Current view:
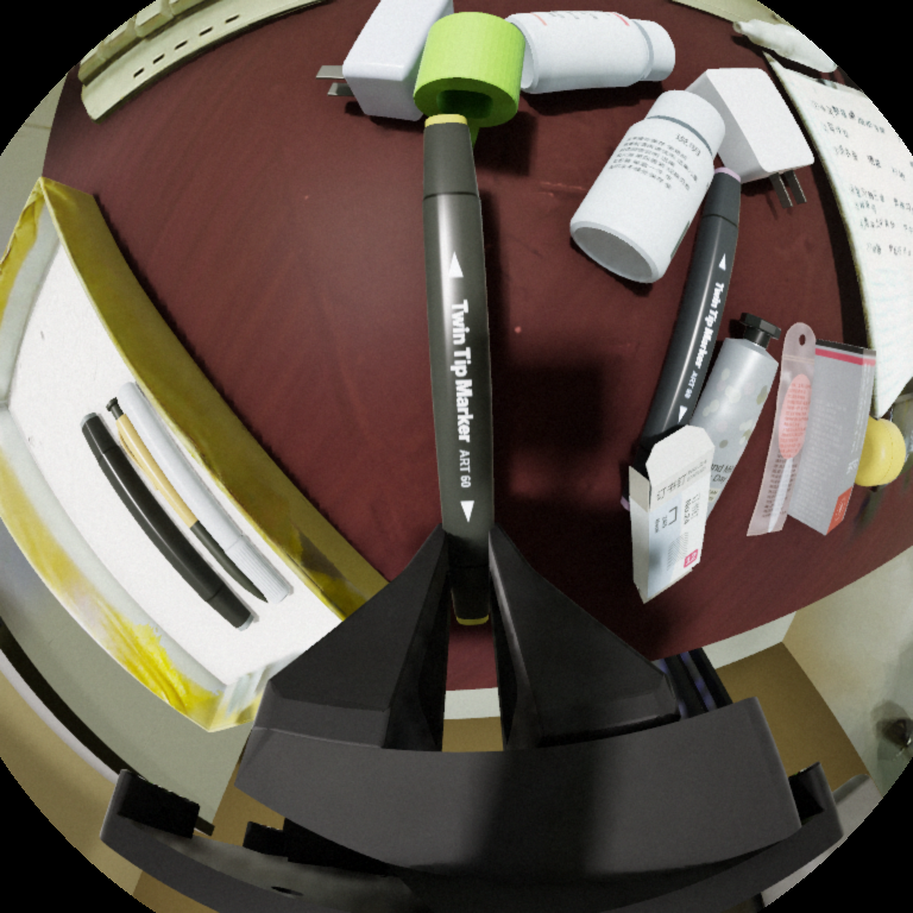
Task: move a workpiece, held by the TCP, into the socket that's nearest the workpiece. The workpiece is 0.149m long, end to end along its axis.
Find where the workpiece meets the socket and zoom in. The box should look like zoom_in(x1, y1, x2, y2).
zoom_in(340, 20, 580, 260)
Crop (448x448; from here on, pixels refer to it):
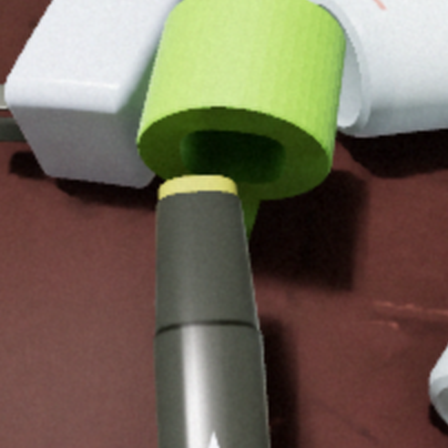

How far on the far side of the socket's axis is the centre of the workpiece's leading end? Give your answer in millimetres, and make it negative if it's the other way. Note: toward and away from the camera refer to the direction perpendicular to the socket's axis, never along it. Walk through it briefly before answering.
Leading end at (197, 192), socket at (233, 157)
Gap along the axis ≈ 9.6 mm
Pushed straight in, it lands at (206, 143)
Its miss has a component of 10.7 px to the near side
Scale that way ≈ 3.25 px/mm
Offset = 10.7 / 3.25 = 3.3 mm
Final answer: -3.3

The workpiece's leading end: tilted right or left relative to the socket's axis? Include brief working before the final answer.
Leading end at (197, 192)
30 mm back along its center line: (209, 371)
If it were straight, that would be at (168, 371)
The difference has a component of 40.1 px right
At about 7.41 px/mm, that's 40.1 / 7.41 = 5.4 mm
Its back end leans asin(5.4 / 30) = 10° that way, so its leading end points left
Final answer: left
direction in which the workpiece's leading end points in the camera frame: [-0.06, -0.95, -0.32]
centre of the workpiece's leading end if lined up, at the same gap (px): (225, 205)
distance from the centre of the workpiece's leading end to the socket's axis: 5.3 mm
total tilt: 11°
